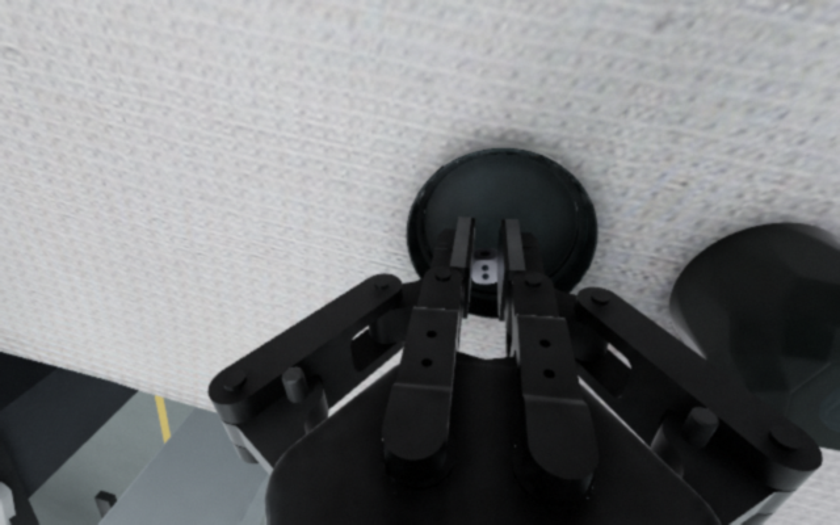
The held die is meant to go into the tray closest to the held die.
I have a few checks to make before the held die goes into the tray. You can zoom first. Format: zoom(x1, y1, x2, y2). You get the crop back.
zoom(360, 50, 700, 390)
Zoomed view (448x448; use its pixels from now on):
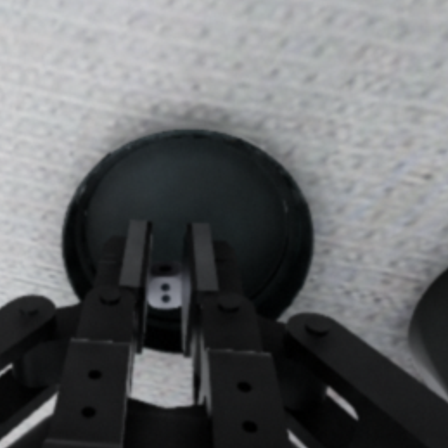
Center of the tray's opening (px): (182,254)
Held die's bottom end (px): (166,275)
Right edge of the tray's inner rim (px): (309,257)
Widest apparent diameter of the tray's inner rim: 244 px
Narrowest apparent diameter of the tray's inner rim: 218 px
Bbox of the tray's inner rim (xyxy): [65, 134, 309, 352]
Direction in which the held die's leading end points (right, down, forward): [0.15, -0.48, 0.86]
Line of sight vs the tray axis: 26°
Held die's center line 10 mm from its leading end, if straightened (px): (165,290)
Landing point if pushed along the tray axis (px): (166,270)
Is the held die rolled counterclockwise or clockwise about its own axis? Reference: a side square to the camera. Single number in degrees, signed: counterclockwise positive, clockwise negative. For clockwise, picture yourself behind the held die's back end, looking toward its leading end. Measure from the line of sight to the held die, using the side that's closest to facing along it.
4
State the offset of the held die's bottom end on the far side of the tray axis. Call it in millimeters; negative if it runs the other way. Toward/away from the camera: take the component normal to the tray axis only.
6
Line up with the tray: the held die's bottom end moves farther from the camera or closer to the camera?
Closer
